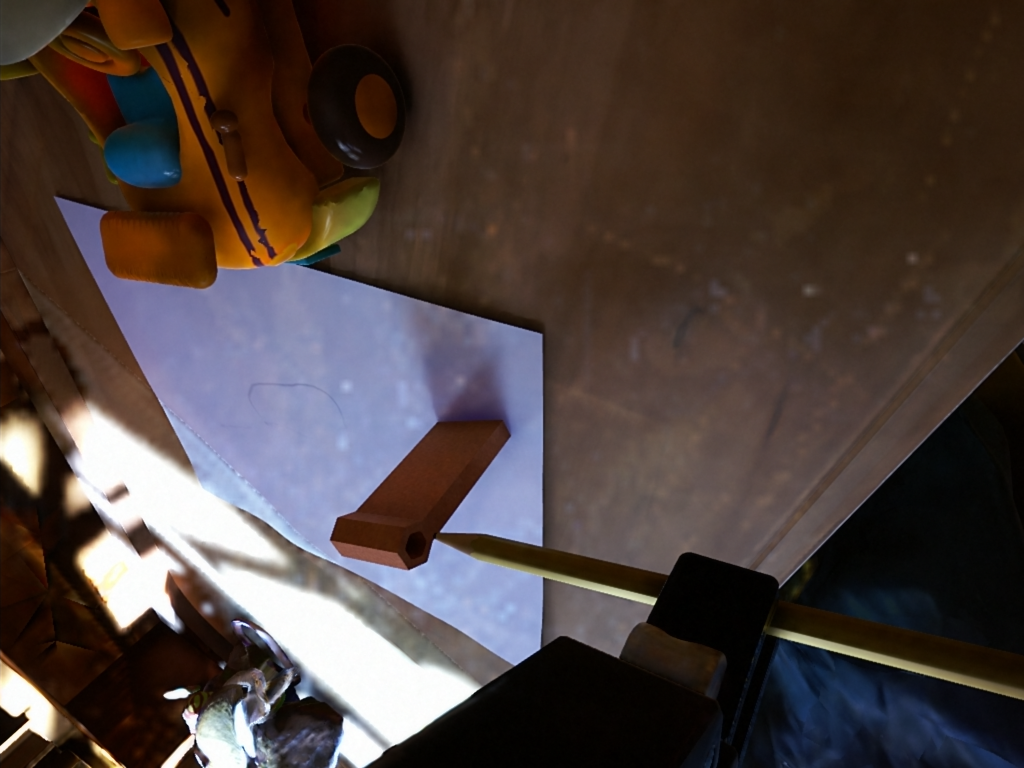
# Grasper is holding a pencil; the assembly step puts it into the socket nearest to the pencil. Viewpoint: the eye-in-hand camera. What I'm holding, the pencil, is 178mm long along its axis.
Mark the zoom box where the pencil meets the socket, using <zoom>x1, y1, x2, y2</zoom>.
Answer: <zoom>350, 460, 500, 610</zoom>
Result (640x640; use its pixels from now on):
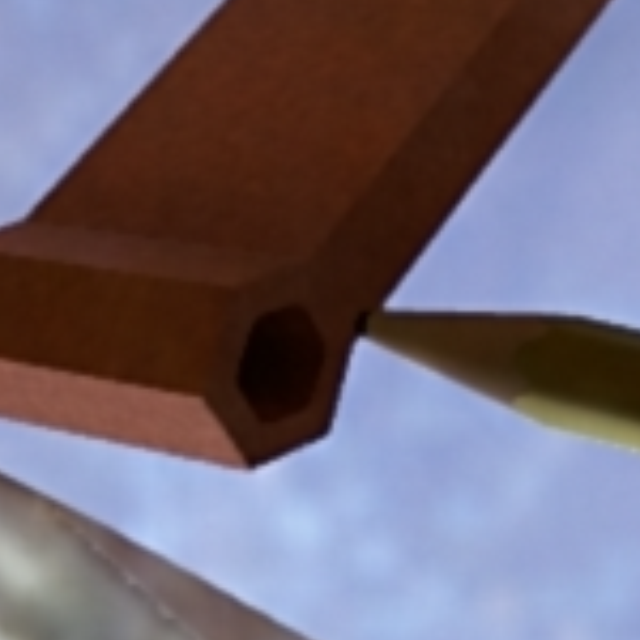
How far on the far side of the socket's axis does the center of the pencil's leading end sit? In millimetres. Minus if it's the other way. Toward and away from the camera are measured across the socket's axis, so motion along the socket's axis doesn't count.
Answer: +1.8
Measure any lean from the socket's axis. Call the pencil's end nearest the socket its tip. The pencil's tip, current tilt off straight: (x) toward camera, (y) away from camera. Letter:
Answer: x
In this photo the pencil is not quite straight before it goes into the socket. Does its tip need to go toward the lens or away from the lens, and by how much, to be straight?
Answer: Away from the lens, 9°
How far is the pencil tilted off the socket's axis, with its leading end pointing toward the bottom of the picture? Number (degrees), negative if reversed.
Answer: -3
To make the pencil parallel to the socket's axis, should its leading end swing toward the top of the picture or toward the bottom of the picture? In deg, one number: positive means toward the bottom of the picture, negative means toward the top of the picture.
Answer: +3
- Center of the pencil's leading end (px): (358, 321)
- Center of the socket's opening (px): (282, 363)
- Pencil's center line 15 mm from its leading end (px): (533, 363)
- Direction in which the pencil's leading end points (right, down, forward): [-0.86, -0.06, 0.51]
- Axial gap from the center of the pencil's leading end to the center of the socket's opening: 5.0 mm
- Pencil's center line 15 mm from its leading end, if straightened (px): (515, 346)
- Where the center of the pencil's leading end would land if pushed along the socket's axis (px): (309, 314)
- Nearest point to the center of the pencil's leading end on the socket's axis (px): (330, 372)
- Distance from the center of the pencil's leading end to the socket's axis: 4.0 mm
